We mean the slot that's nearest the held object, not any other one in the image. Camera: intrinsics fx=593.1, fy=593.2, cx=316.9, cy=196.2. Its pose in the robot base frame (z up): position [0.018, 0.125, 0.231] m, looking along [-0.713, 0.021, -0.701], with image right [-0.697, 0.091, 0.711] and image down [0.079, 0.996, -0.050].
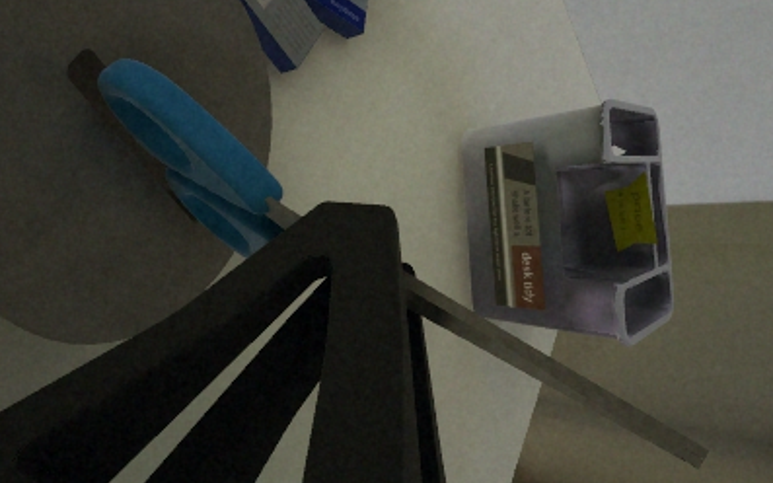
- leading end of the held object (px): (156, 148)
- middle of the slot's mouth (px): (149, 147)
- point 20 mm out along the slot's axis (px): (204, 159)
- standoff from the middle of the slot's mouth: 3.1 mm
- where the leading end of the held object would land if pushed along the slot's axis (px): (148, 146)
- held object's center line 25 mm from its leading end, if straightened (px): (227, 163)
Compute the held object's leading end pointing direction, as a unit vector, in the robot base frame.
[-0.04, -0.38, -0.93]
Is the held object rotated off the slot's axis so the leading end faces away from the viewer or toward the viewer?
away
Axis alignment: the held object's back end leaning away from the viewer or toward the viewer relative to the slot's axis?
toward
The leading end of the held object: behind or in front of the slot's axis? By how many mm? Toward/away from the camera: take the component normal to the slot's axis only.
0.4 mm in front
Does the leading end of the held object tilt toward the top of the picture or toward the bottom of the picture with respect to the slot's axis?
up
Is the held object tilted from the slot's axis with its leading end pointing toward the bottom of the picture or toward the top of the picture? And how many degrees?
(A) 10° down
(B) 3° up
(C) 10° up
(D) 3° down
C
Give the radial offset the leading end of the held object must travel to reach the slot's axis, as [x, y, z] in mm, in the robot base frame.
[-0.3, 0.3, -0.2]
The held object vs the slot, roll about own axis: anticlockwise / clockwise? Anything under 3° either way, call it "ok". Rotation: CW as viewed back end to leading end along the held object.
clockwise
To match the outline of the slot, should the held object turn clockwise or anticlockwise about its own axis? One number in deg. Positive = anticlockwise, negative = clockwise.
4
